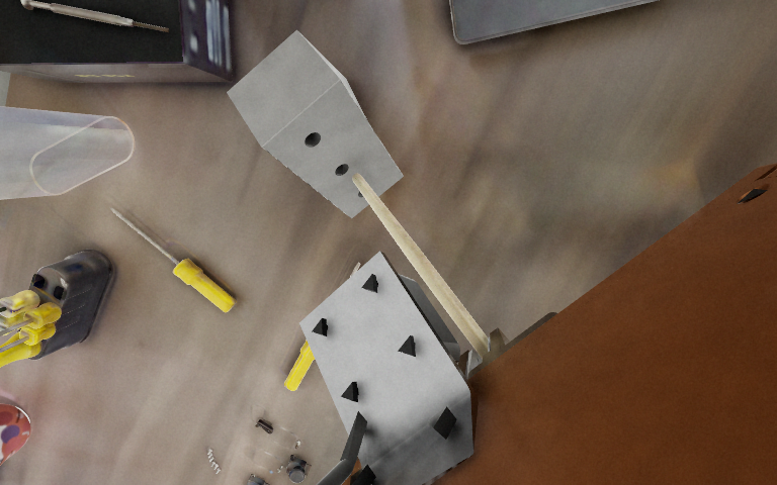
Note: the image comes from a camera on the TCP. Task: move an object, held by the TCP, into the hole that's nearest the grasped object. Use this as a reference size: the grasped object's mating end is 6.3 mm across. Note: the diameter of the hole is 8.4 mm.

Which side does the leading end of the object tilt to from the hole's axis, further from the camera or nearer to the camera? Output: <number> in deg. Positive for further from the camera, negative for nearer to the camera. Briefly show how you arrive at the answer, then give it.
Leading end at (354, 175)
50 mm back along its center line: (405, 243)
If it were straight, that would be at (406, 242)
The difference has a component of 0.2 px further from the camera
At about 0.78 px/mm, that's 0.2 / 0.78 = 0.3 mm
Its tail end leans asin(0.3 / 50) = 0° that way
Answer: 0
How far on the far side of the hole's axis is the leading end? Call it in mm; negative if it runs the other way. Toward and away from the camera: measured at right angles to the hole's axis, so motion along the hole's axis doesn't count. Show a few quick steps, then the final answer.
Leading end at (354, 175), hole at (342, 169)
Gap along the axis ≈ 6.4 mm
Pushed straight in, it lands at (349, 167)
Its miss has a component of 2.6 px further from the camera
Scale that way ≈ 1.12 px/mm
Offset = 2.6 / 1.12 = 2.3 mm
Answer: 2.3
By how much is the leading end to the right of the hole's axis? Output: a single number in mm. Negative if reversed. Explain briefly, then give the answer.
Leading end at (354, 175), hole at (342, 169)
Gap along the axis ≈ 6.4 mm
Pushed straight in, it lands at (349, 167)
Its miss has a component of 7.0 px to the right
Scale that way ≈ 1.81 px/mm
Offset = 7.0 / 1.81 = 3.9 mm
Answer: 3.9
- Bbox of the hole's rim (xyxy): [335, 163, 348, 175]
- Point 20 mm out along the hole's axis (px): (360, 194)
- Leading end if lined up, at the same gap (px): (347, 177)
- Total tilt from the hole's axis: 0°
